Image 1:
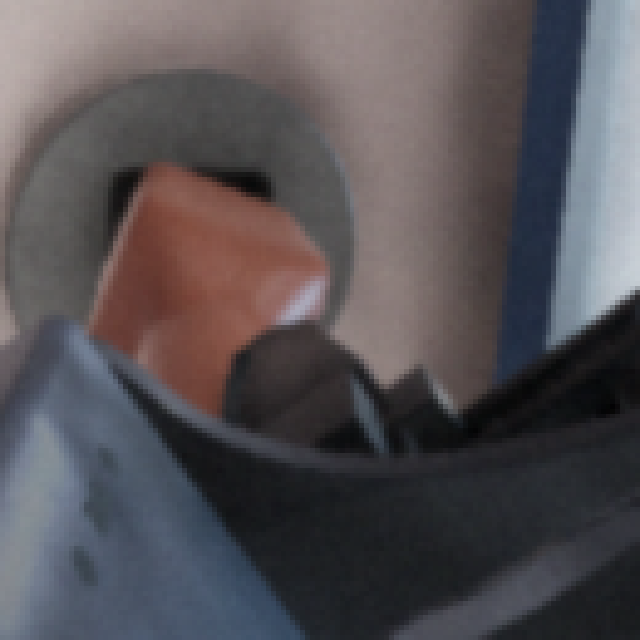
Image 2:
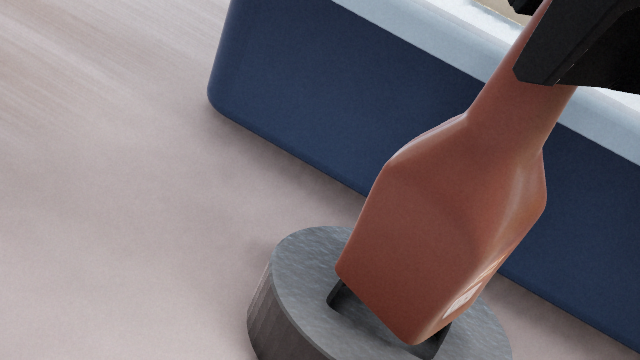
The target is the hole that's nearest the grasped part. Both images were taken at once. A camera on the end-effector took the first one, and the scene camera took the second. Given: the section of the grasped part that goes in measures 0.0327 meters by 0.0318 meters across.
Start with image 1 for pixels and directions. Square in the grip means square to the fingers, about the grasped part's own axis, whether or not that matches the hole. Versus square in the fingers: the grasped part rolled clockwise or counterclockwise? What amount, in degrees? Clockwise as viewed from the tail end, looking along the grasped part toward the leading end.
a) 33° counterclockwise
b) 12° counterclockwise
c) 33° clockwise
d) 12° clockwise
a
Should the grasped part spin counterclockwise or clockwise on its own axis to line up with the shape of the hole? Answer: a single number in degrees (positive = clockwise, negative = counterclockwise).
-18
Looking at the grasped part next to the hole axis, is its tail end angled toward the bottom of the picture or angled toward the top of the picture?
down
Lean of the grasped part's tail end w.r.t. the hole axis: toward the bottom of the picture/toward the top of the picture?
down
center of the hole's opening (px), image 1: x=189, y=250
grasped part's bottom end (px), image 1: x=197, y=259
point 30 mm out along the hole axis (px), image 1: x=229, y=286
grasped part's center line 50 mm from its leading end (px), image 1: x=201, y=347
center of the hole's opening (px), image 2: x=393, y=305
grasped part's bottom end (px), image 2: x=404, y=285
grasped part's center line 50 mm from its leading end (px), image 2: x=487, y=158
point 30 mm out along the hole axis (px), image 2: x=440, y=219
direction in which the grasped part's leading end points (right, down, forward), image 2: [-0.34, 0.68, 0.65]
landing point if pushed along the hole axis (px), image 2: x=393, y=306
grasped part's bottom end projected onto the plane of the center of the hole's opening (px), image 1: x=188, y=250
